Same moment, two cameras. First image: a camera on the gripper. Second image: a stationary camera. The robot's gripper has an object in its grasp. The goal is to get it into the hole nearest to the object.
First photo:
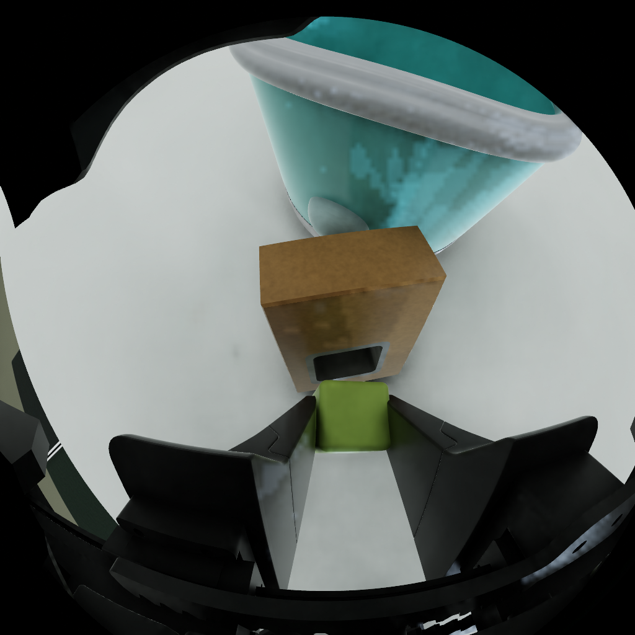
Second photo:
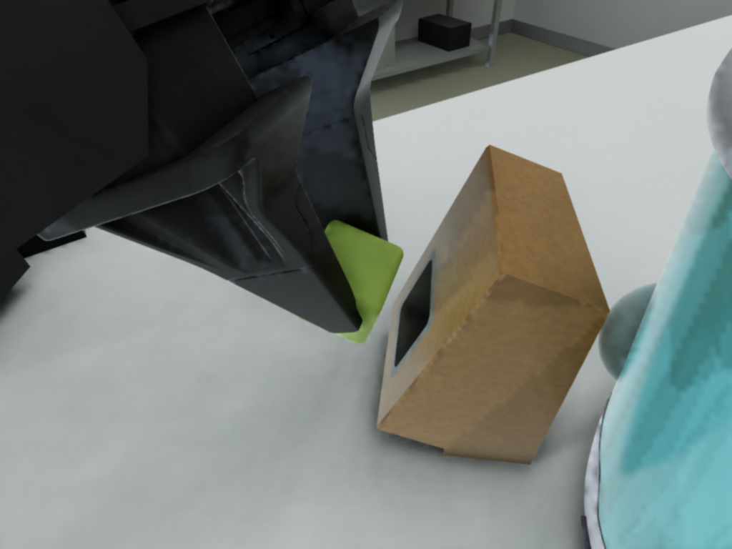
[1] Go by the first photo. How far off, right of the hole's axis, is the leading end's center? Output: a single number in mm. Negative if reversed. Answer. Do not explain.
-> -2
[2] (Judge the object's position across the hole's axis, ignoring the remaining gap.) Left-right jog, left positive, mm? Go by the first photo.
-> -2 mm
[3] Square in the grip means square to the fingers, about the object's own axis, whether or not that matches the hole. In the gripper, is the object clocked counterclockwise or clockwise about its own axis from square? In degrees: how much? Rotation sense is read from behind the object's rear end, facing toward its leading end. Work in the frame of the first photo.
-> Clockwise, 11°
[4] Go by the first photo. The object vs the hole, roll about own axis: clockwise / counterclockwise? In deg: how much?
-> Clockwise, 13°
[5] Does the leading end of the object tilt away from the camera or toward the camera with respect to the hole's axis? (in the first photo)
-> Toward
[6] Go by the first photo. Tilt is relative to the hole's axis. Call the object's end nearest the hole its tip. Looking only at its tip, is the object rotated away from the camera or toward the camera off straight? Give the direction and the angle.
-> Toward the camera, 2°
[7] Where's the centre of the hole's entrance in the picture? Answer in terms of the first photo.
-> [347, 365]
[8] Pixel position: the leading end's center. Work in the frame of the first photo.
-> [347, 388]
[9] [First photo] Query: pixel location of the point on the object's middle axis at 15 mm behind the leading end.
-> [347, 424]
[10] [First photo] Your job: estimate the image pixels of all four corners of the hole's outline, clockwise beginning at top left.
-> [312, 357], [383, 344], [375, 371], [317, 382]
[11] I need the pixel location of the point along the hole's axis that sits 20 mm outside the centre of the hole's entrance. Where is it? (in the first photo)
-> [357, 410]
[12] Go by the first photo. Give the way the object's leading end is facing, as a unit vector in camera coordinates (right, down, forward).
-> [0.01, -0.87, 0.49]
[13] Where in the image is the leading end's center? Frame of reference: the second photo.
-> [384, 299]
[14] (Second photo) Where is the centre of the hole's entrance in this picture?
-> [413, 313]
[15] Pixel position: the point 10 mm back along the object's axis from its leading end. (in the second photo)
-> [356, 286]
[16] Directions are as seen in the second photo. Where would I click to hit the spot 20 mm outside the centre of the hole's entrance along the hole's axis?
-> [355, 293]
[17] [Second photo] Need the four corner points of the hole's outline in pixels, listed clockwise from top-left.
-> [432, 255], [429, 321], [393, 370], [400, 306]
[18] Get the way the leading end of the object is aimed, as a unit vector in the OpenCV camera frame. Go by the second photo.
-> [0.92, 0.39, -0.04]
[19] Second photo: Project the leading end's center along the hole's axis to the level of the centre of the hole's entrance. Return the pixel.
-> [413, 308]
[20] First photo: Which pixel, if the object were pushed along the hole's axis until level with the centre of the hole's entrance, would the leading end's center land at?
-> [342, 366]
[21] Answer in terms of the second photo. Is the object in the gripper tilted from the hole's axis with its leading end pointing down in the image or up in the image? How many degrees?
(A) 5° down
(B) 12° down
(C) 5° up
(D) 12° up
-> A
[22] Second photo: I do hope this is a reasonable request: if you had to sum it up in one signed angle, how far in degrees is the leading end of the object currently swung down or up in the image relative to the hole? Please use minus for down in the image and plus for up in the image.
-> -5°
